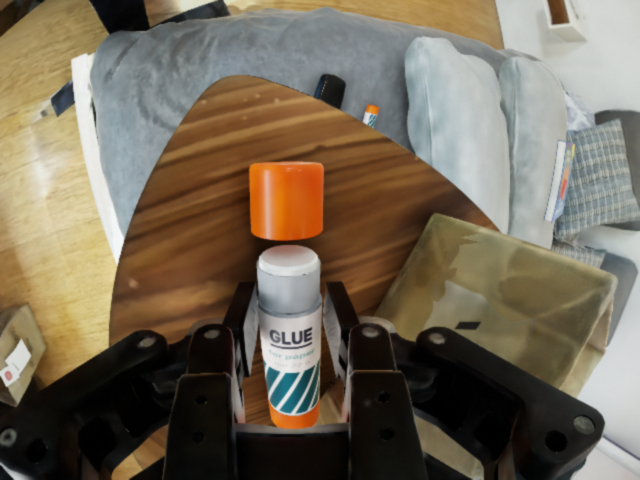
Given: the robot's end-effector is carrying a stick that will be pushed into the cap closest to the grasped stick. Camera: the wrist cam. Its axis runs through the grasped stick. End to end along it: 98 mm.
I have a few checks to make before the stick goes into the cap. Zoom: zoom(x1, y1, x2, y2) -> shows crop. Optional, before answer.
zoom(130, 190, 420, 480)
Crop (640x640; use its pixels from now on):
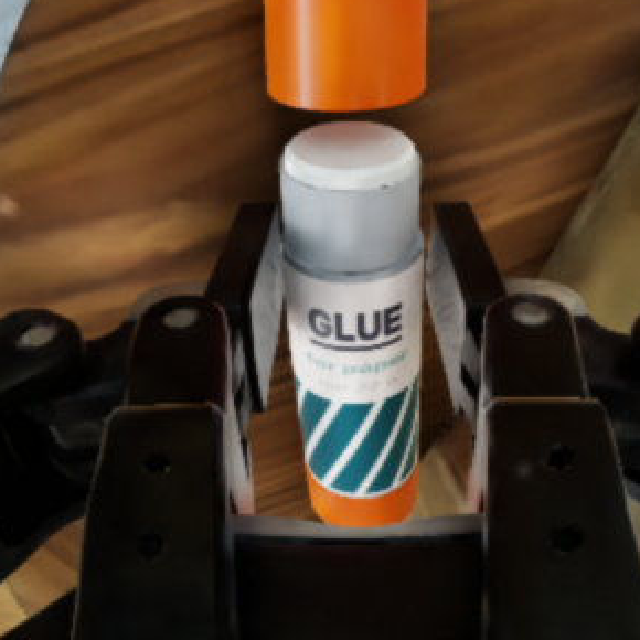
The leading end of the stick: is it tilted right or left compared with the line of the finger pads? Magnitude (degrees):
left, 0.6°
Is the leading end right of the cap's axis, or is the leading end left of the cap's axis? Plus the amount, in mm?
0 mm
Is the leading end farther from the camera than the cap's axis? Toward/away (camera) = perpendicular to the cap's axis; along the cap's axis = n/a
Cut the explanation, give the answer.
no
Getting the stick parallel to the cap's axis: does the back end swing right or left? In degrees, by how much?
0.0°
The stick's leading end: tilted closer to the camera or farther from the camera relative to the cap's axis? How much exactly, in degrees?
closer, 3.2°
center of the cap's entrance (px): (346, 87)
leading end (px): (349, 142)
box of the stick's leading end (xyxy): [284, 118, 414, 171]
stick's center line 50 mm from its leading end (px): (357, 361)
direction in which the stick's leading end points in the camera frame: [0.02, -0.94, -0.35]
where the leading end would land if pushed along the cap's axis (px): (348, 93)
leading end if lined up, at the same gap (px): (347, 135)
